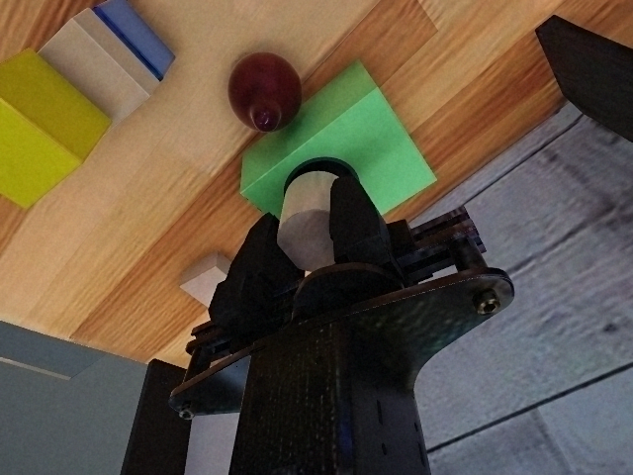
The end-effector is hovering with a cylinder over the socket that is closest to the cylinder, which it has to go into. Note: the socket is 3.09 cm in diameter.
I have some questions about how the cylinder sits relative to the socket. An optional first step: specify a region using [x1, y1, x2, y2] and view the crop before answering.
[240, 110, 400, 270]
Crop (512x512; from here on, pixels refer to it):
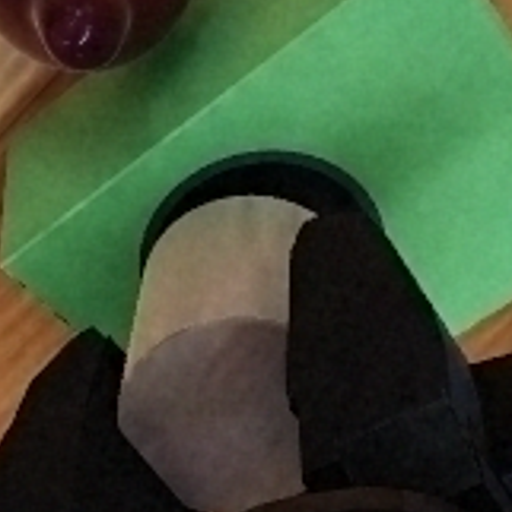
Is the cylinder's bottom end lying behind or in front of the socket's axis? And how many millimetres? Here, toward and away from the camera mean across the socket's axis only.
0.5 mm in front
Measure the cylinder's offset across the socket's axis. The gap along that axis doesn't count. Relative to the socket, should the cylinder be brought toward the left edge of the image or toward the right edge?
It should be brought toward the right edge.
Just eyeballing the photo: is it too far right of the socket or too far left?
It's too far left.
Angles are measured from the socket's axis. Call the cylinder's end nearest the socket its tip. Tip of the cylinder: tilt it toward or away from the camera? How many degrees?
Toward, 6°
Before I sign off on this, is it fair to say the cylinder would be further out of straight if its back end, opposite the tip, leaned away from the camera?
No
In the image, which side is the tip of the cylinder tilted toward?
Right
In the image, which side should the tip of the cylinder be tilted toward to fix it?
Left
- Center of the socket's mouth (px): (263, 260)
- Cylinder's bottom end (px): (251, 291)
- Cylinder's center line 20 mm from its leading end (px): (247, 376)
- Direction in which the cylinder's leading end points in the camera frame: [0.03, -0.59, 0.80]
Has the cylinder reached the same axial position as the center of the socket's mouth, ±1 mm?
No
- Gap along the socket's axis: 7.5 mm
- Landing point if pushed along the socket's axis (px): (245, 261)
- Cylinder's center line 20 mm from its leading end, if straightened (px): (270, 385)
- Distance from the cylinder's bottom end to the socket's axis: 2.5 mm
